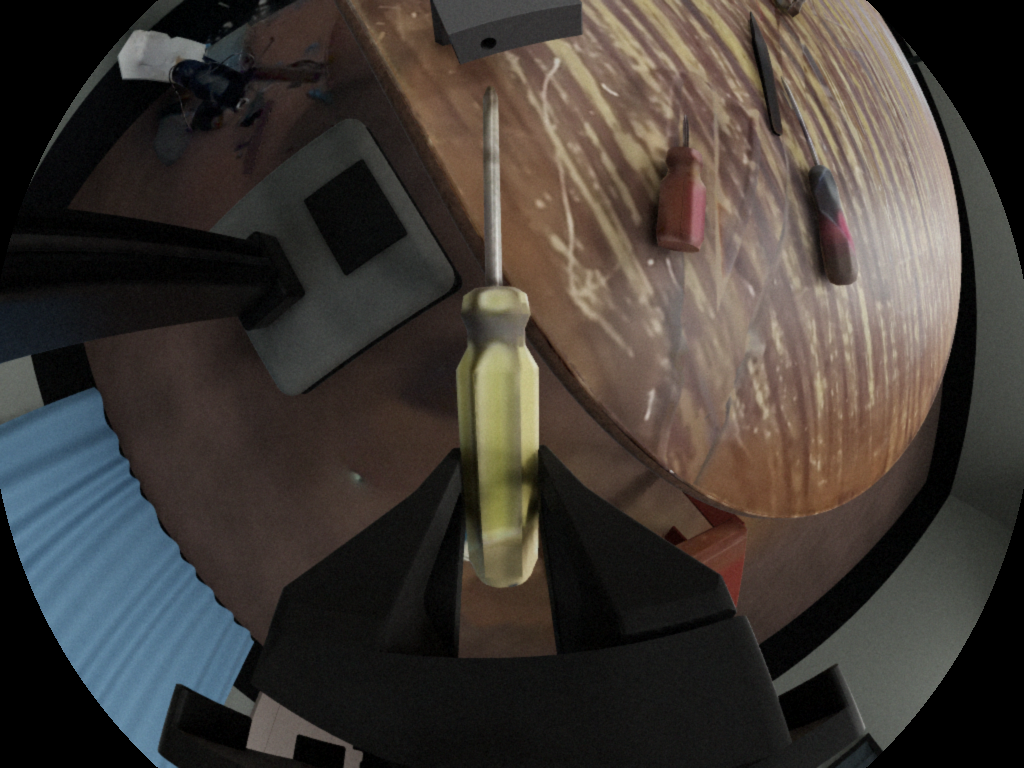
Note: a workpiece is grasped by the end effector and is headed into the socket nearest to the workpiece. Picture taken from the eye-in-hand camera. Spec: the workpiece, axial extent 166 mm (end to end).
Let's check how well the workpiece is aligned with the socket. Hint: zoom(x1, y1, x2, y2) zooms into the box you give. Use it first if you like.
zoom(380, 0, 550, 170)
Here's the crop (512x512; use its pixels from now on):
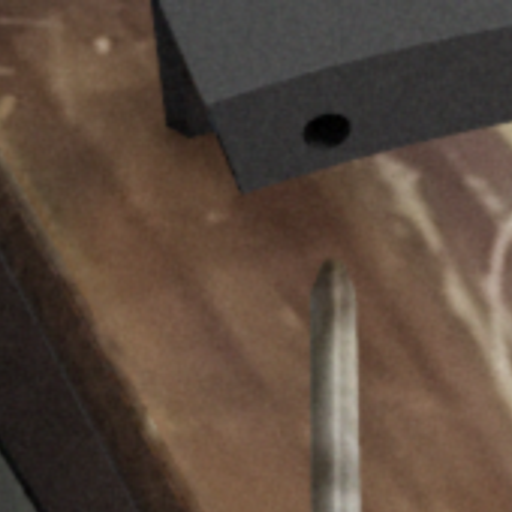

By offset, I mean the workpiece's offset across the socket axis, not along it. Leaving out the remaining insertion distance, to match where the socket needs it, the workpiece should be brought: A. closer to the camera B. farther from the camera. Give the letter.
A

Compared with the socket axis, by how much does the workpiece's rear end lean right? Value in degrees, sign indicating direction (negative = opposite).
-17

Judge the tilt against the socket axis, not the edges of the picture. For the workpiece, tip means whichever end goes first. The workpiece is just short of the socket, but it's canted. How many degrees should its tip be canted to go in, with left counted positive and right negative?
+17°

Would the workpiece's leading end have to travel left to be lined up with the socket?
no

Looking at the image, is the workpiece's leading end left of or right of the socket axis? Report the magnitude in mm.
left, 5.9 mm

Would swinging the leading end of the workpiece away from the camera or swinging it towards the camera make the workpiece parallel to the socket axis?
away
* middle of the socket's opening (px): [326, 131]
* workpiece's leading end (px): [332, 260]
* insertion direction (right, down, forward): [-0.28, -0.96, 0.04]
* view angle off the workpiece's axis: 52°

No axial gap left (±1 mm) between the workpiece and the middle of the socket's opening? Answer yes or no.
no
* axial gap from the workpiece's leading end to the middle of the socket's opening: 20.2 mm
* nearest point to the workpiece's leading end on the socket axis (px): [374, 221]
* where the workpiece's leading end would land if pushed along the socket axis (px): [289, 168]
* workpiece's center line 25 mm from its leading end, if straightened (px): [398, 409]
